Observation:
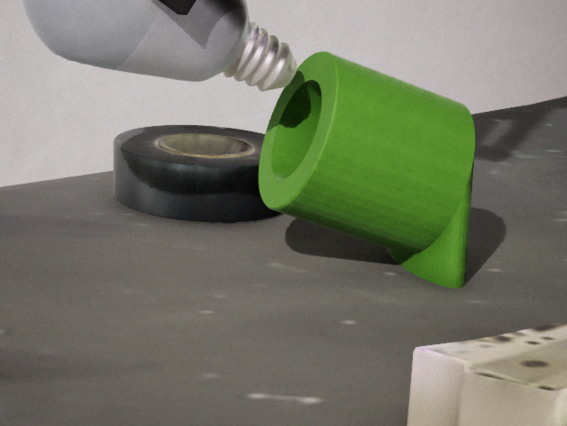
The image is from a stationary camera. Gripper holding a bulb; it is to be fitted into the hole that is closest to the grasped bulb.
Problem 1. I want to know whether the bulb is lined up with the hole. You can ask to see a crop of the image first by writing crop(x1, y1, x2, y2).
crop(80, 0, 420, 340)
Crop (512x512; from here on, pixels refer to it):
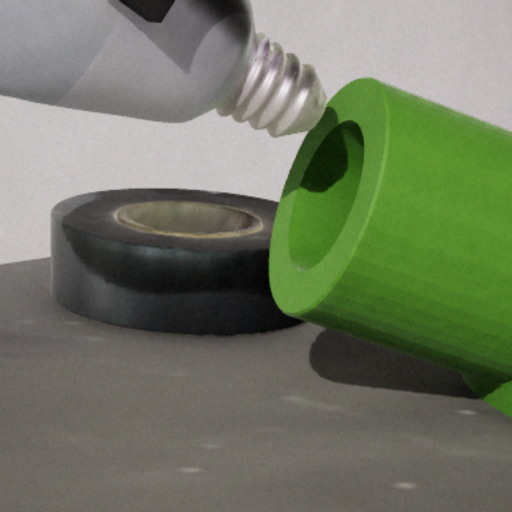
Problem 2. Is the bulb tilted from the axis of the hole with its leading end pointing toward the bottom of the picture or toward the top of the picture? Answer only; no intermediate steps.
Down
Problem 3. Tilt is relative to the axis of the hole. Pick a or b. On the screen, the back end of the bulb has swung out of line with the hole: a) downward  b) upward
b
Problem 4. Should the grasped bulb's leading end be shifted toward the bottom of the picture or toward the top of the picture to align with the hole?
Down
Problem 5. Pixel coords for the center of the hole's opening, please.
(325, 195)
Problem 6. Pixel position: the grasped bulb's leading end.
(320, 115)
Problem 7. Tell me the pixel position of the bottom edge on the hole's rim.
(298, 270)
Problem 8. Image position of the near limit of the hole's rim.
(352, 206)
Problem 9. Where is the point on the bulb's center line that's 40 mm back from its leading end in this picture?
(147, 21)
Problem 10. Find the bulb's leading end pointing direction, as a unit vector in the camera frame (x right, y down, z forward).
[0.83, 0.42, 0.36]
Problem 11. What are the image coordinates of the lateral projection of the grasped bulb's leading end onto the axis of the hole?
(298, 185)
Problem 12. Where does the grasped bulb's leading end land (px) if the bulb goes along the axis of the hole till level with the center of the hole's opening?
(347, 125)
